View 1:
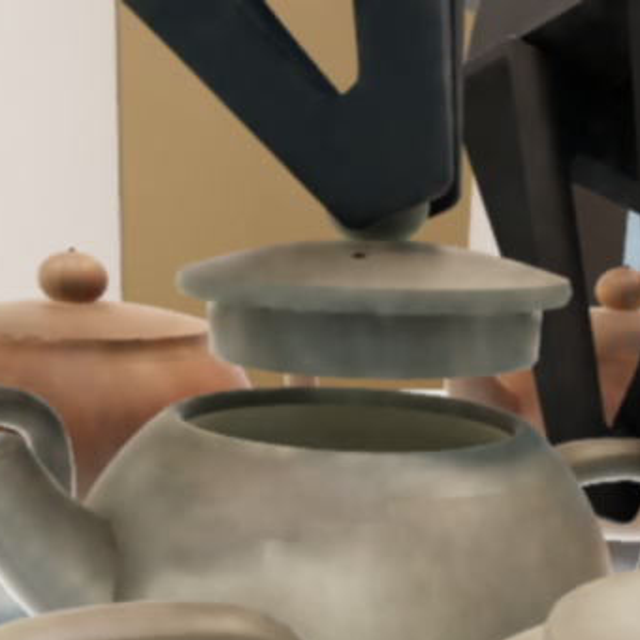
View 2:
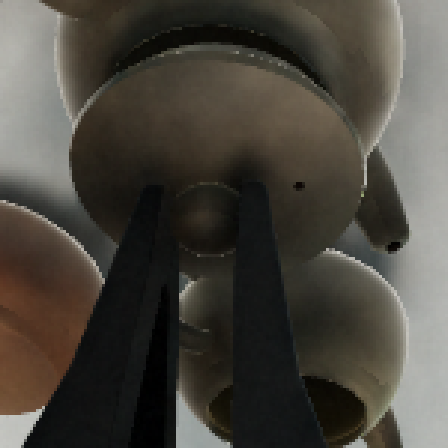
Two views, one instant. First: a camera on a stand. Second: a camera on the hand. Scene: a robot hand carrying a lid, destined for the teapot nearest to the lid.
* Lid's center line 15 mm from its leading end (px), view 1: (376, 240)
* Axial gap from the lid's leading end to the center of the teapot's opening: 8.9 mm
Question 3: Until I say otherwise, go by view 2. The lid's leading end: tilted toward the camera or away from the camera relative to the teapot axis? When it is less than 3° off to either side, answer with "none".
none
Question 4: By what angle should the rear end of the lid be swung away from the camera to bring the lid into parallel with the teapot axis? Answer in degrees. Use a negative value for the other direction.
-1
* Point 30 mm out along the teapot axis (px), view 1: (358, 190)
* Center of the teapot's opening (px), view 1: (351, 418)
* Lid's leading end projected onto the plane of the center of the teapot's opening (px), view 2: (224, 113)
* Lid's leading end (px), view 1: (375, 356)
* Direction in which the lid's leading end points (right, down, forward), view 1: [-0.03, 0.95, 0.30]
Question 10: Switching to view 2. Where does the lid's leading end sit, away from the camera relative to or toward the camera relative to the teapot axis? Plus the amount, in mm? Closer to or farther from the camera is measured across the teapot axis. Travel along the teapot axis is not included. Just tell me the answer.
Toward, 3.9 mm
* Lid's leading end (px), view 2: (220, 142)
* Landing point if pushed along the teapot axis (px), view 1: (372, 423)
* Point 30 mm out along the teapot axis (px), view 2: (200, 241)
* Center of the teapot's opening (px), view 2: (217, 128)
